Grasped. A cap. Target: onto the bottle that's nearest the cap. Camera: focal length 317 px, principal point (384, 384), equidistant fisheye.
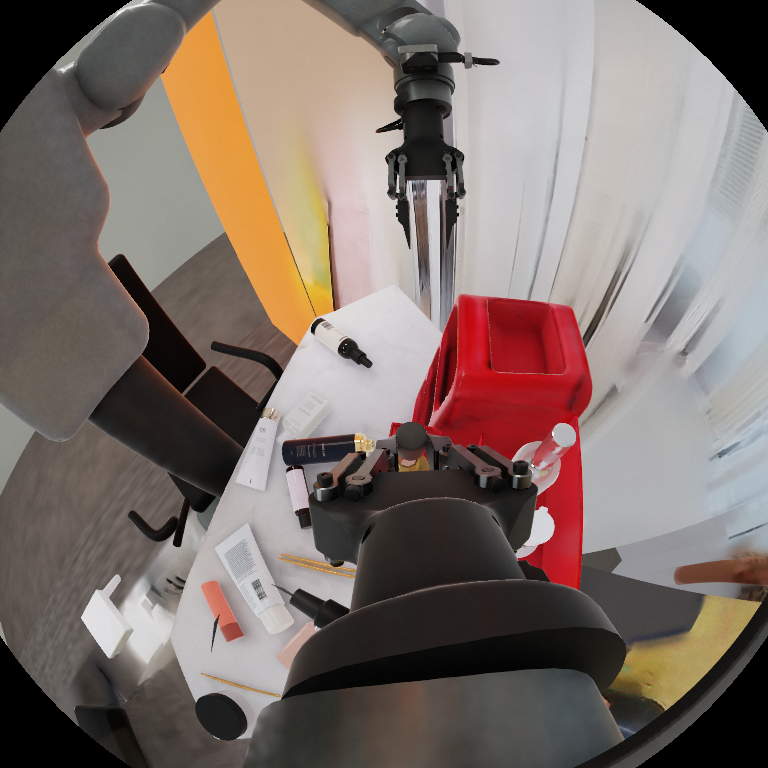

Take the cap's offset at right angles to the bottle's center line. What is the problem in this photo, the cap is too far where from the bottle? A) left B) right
B
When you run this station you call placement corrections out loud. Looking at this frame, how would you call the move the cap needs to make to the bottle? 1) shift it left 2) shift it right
1
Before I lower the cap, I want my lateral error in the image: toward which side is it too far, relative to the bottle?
The right.
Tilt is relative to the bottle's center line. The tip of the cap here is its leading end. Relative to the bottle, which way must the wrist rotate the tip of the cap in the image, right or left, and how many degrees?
Right, 4.0 degrees
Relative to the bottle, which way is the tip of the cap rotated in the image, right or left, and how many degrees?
Left, 4.0 degrees
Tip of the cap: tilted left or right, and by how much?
Left by 4.0°
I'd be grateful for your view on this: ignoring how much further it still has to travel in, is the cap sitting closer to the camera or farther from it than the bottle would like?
farther
